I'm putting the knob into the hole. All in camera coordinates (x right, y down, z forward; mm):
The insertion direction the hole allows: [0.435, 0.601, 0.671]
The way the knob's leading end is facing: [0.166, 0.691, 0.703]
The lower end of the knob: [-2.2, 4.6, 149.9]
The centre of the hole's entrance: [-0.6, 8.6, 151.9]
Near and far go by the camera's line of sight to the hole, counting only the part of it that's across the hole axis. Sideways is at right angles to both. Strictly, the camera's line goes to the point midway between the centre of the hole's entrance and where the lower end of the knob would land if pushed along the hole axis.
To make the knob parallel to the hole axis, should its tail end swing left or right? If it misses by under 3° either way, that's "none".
left

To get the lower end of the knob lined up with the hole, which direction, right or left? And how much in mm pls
1.1 mm left

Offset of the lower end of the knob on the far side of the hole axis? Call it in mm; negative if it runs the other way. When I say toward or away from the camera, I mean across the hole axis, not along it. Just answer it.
1.3
